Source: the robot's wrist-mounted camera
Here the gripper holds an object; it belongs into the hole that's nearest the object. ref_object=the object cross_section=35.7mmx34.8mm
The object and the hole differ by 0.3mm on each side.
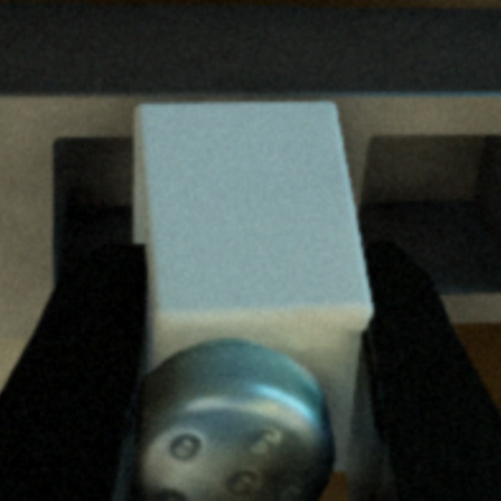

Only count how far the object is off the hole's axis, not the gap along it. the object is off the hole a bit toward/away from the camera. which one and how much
toward, 6.7 mm
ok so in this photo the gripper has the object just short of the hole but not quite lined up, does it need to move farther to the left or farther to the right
farther to the left
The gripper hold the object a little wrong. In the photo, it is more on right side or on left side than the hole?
Right side
